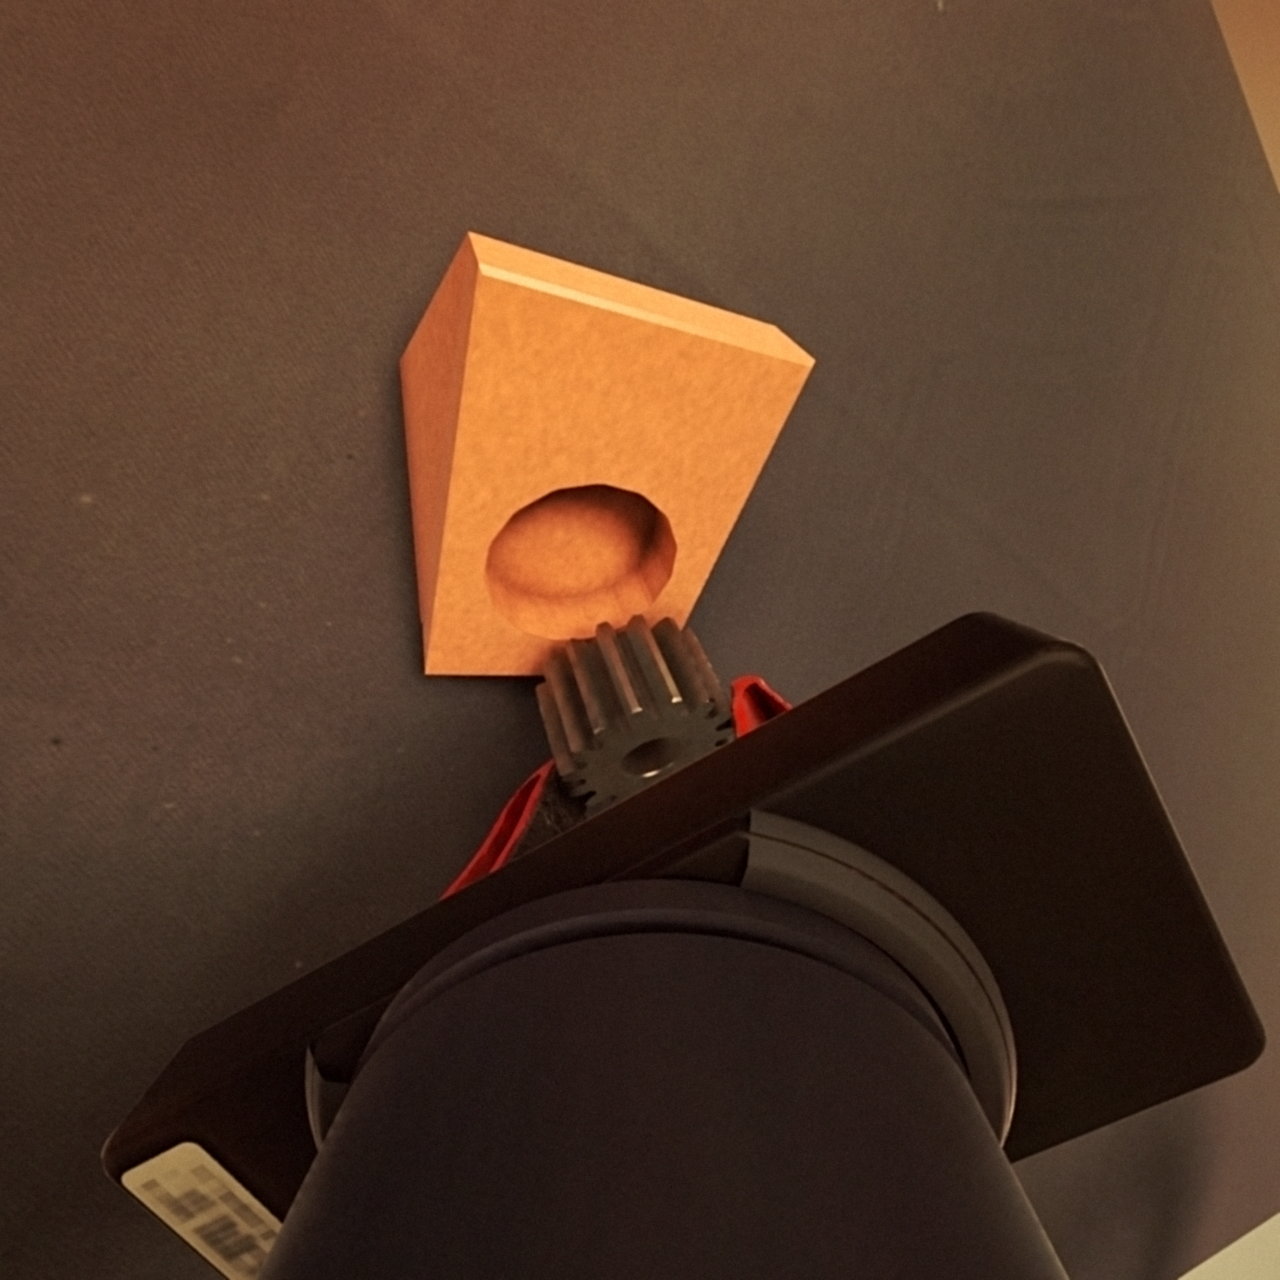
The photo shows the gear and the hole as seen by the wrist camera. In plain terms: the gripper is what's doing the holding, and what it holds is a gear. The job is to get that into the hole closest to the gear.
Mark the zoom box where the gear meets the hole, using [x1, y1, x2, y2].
[330, 430, 820, 920]
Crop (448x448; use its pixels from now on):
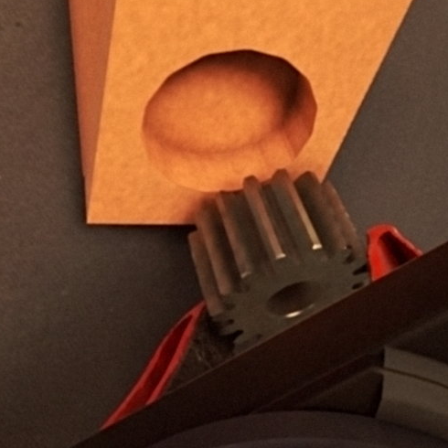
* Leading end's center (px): (264, 222)
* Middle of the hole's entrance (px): (232, 128)
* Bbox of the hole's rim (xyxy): [141, 49, 316, 191]
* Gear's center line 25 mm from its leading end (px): (294, 299)
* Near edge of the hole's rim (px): (207, 54)
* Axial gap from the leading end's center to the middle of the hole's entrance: 7.0 mm
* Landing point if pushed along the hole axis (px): (258, 204)
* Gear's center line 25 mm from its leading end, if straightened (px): (290, 298)
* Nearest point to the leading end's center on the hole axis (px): (238, 147)
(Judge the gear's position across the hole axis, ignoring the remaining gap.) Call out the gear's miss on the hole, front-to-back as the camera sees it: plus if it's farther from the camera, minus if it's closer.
+29.8 mm
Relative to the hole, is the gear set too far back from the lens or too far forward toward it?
Too far back from the lens, 29.8 mm.
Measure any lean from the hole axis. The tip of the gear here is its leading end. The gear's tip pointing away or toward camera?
toward
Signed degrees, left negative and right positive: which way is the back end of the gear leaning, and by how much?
+2°
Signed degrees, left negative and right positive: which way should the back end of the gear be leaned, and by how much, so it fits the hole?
-2°
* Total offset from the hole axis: 29.8 mm
